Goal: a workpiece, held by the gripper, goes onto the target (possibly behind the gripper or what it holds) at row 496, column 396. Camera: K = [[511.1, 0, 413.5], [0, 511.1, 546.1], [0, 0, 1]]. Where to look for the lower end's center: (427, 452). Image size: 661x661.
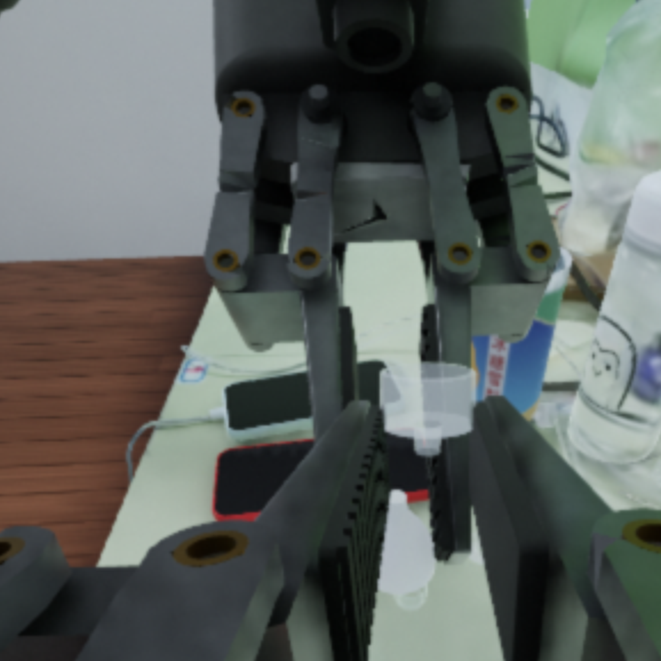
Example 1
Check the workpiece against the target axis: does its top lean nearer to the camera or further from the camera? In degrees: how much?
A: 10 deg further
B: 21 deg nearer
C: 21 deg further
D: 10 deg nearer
C
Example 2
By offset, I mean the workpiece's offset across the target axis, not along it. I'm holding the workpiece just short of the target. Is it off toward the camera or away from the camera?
It's off away from the camera.
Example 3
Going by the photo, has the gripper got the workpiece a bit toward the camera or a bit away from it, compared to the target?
A bit away from the camera, 1.3 mm.
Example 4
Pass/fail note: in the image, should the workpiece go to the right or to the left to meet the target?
To the left
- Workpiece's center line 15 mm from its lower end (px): (428, 380)
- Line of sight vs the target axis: 45 deg
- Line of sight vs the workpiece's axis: 71 deg
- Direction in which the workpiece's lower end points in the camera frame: [0.00, 0.87, 0.49]
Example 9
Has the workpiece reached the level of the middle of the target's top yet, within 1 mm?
No
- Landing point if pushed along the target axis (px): (426, 492)
